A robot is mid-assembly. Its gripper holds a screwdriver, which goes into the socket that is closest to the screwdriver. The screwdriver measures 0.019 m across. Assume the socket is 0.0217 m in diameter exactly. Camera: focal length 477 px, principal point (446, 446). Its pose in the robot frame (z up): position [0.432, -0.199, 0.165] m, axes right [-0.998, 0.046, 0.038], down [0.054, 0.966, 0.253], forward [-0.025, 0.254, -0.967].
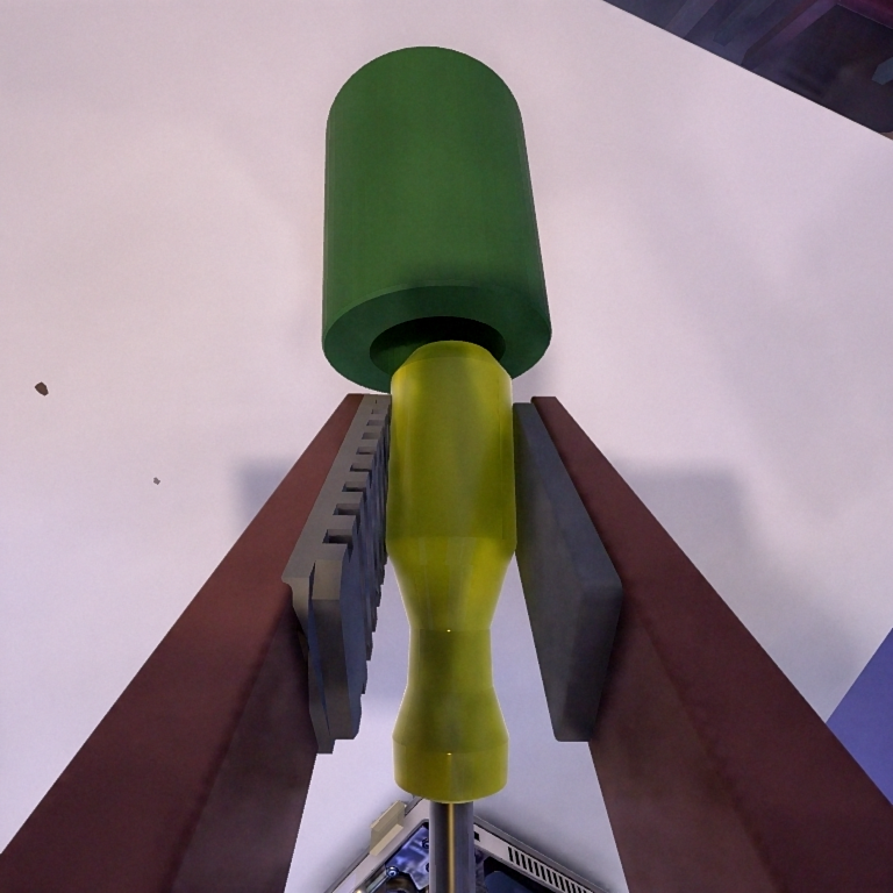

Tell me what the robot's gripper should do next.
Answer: Tilt the screwdriver's rear end 3.4° right, pivoting on its leading end. Shift the screwdriver 2.0 mm left. Then push it straight in.
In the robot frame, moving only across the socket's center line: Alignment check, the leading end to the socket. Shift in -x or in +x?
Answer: +x
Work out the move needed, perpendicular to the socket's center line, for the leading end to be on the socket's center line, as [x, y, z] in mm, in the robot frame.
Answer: [2.1, -0.1, 0.2]
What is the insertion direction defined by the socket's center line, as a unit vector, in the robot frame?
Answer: [0.00, -0.85, -0.53]
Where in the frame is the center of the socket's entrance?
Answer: (437, 353)
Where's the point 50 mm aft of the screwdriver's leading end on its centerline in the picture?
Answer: (451, 710)
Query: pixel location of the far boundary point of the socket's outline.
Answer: (440, 382)
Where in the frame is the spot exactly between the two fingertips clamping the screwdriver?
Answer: (450, 453)
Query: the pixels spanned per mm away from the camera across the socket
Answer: 3.0
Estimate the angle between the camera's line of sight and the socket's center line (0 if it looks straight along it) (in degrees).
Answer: 61.9°
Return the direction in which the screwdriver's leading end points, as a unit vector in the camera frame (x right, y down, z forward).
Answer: [0.00, -0.95, 0.30]
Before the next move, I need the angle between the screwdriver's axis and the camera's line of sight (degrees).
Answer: 62.1°
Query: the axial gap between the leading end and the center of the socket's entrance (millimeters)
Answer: 1.2 mm
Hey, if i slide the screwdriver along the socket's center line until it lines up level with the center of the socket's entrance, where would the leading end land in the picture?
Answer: (450, 353)
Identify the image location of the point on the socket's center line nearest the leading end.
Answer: (438, 360)
